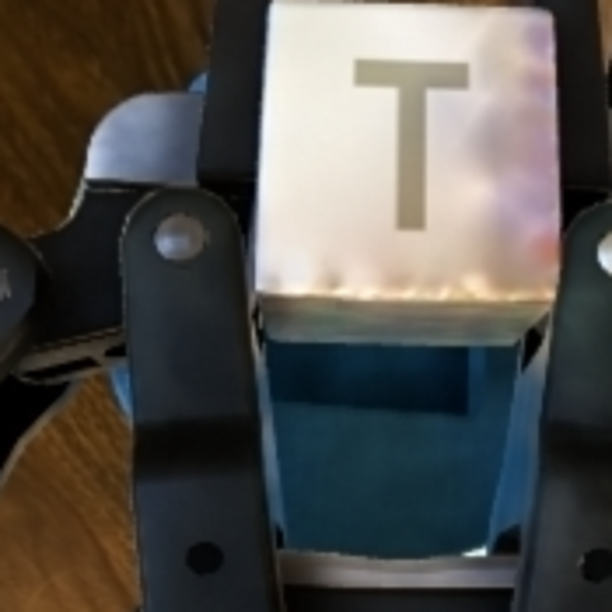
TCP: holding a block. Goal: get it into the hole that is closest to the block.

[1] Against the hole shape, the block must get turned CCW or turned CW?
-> CW

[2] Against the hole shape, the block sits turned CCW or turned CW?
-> CCW

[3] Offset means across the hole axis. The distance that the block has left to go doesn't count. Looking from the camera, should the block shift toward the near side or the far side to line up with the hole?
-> Near side

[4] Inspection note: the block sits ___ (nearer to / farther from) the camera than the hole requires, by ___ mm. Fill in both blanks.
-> Farther from, 2.2 mm

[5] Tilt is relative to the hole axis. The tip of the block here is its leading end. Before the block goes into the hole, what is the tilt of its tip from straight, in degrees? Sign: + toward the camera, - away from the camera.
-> -10°
